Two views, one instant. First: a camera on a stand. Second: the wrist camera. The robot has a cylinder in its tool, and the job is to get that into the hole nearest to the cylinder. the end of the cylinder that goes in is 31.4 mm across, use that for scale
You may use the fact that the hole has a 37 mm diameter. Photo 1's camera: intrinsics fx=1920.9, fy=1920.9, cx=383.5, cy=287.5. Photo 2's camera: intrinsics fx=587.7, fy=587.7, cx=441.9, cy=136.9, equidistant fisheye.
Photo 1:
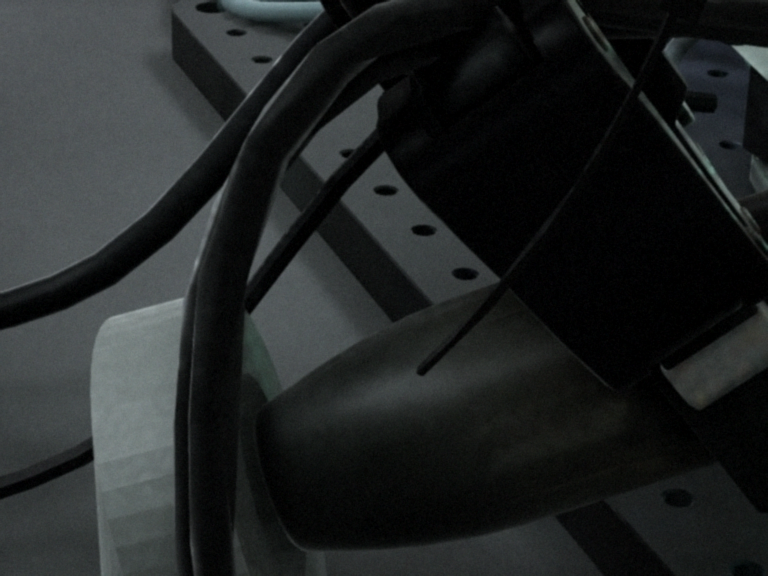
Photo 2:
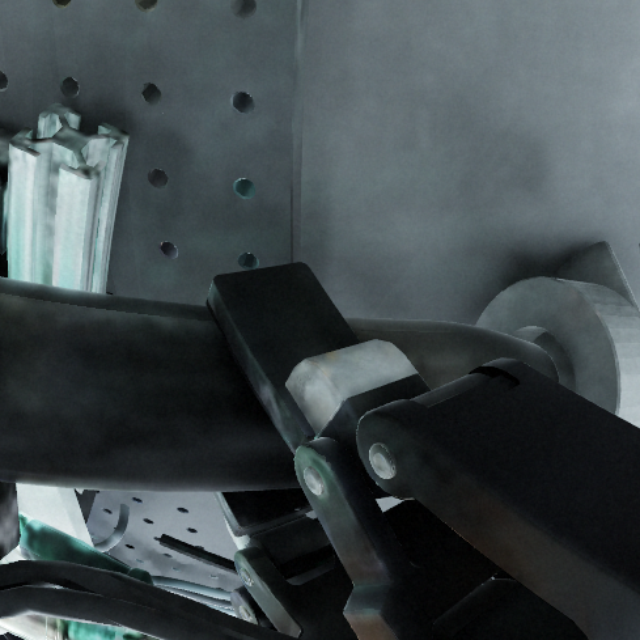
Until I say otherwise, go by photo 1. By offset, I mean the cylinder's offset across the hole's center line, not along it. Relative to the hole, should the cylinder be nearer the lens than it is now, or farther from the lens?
Farther
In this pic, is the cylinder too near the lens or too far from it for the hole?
Too near
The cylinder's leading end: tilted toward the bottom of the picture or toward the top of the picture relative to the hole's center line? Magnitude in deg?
down, 4 degrees
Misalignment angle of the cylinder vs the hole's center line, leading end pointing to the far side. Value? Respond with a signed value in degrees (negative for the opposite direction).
0
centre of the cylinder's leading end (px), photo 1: (277, 481)
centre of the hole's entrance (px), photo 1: (272, 479)
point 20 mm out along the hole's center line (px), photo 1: (387, 450)
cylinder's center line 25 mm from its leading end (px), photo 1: (418, 434)
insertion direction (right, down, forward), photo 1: [-0.96, 0.25, 0.12]
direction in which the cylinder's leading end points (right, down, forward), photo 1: [-0.94, 0.32, 0.11]
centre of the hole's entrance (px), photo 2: (528, 388)
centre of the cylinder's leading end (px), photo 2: (531, 386)
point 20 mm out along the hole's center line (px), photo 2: (474, 388)
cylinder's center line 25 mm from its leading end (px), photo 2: (462, 393)
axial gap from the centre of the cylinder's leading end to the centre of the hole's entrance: 1.2 mm
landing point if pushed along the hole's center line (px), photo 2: (534, 385)
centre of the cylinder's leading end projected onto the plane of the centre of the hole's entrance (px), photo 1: (270, 483)
